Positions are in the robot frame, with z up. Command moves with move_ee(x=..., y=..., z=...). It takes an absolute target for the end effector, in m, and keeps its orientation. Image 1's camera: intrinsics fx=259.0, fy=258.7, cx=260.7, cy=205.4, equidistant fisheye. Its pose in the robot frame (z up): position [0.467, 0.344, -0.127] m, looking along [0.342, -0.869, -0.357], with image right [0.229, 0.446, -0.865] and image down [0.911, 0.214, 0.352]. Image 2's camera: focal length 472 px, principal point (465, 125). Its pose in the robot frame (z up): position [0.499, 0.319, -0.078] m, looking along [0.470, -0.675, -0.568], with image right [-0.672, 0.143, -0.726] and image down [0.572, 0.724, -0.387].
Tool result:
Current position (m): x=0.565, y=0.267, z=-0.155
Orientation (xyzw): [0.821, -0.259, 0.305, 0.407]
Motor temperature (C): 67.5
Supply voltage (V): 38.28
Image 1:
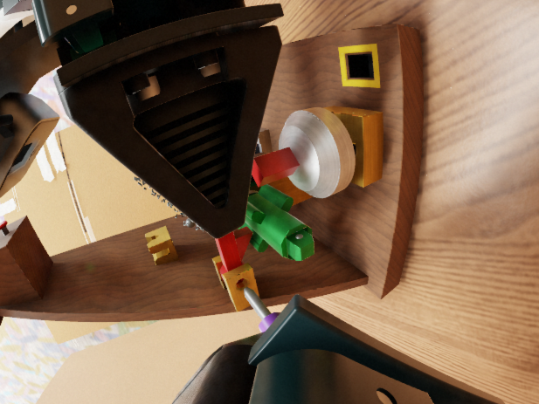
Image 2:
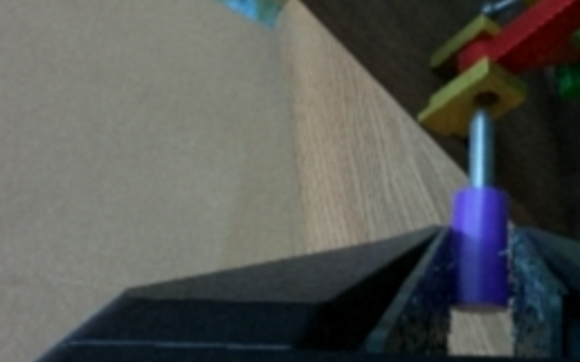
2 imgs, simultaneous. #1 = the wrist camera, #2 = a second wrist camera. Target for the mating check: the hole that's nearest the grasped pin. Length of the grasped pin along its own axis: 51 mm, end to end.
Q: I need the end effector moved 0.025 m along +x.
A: move_ee(x=0.590, y=0.267, z=-0.155)
